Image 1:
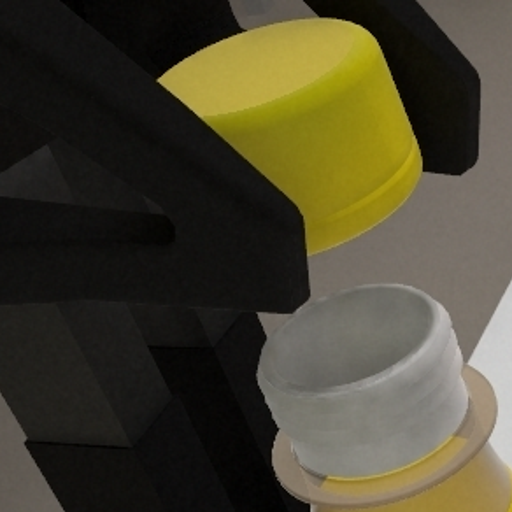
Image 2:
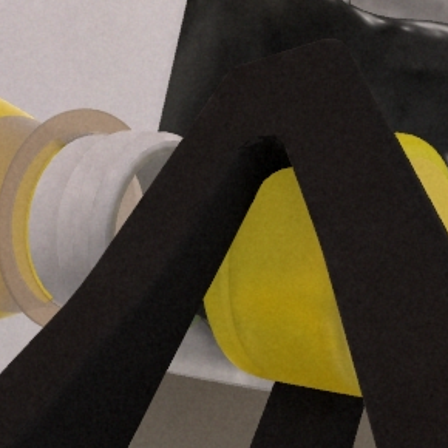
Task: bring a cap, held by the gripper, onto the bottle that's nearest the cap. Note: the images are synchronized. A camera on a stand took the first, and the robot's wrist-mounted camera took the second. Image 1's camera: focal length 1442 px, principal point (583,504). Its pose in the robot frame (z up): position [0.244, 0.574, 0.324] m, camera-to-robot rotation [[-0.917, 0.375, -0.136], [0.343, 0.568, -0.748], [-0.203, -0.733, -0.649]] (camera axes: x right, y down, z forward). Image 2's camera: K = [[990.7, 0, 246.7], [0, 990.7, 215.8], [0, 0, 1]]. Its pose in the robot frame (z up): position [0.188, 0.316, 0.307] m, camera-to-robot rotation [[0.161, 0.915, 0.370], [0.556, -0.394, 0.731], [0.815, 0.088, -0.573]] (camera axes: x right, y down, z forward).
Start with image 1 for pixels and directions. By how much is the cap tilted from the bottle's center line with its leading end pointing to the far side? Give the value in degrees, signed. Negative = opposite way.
-1.8
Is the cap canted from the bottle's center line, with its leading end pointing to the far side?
No
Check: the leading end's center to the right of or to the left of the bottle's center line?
Right
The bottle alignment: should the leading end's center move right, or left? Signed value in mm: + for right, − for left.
-1
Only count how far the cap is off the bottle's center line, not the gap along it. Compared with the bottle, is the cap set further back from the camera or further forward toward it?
Further back
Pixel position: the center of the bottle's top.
(349,336)
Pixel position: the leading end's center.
(305,200)
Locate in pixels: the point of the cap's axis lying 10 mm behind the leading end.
(277,127)
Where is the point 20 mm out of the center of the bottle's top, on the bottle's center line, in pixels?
(299,206)
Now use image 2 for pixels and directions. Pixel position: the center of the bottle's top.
(169,232)
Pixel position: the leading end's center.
(278,248)
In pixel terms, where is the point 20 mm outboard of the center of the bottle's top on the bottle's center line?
(294,248)
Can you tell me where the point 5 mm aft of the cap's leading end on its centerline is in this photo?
(313,253)
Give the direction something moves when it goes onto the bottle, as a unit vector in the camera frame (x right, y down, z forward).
[-0.82, -0.09, 0.57]
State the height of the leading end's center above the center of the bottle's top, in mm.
19
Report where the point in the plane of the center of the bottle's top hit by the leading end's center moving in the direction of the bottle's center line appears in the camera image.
(157,232)
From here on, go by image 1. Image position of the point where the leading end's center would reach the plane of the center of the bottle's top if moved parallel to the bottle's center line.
(352,325)
